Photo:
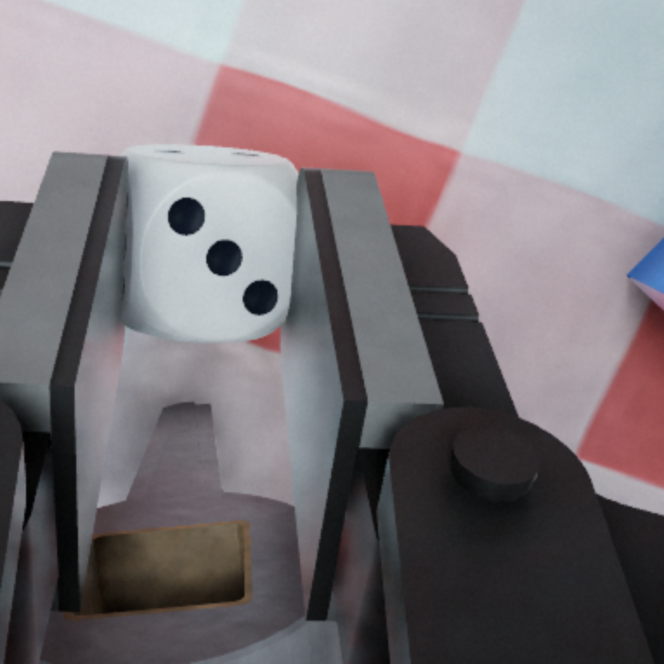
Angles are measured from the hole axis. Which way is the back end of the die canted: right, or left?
It's canted right.
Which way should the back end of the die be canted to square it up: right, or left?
It should be canted left.
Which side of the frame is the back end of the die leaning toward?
Right
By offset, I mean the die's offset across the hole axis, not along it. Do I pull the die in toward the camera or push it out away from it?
Push it out away from the camera, 1.2 mm.
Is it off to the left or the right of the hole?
right
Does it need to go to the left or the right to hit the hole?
left
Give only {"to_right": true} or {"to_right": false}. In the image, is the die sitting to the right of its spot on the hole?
{"to_right": true}
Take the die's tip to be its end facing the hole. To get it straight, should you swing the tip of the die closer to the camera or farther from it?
closer
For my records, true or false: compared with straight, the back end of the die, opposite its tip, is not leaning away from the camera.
True
